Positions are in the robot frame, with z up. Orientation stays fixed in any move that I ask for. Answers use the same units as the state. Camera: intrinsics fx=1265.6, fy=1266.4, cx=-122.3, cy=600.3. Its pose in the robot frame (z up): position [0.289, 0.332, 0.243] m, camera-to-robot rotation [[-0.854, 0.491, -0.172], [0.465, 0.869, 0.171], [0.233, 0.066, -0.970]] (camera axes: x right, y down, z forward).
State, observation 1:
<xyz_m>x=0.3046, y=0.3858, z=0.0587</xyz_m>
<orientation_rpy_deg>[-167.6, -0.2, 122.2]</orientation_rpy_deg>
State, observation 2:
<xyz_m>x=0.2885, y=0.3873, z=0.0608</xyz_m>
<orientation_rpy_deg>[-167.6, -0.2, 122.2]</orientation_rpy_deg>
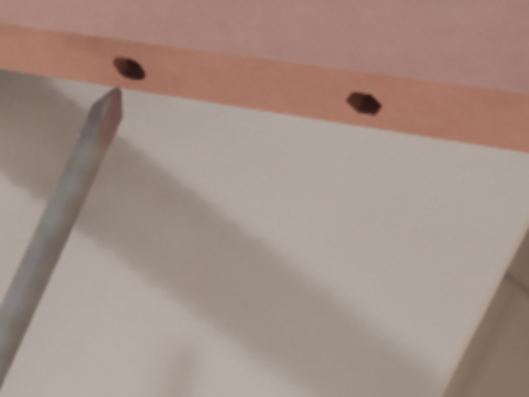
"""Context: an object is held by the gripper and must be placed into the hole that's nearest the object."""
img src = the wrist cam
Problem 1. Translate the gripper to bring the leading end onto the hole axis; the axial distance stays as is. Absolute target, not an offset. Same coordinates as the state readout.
x=0.2882, y=0.3878, z=0.0589
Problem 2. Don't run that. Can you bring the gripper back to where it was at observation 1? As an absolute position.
x=0.3046, y=0.3858, z=0.0587
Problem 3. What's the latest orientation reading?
[-167.6, -0.2, 122.2]
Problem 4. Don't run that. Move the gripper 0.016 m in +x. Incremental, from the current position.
x=0.0160, y=0.0000, z=0.0000
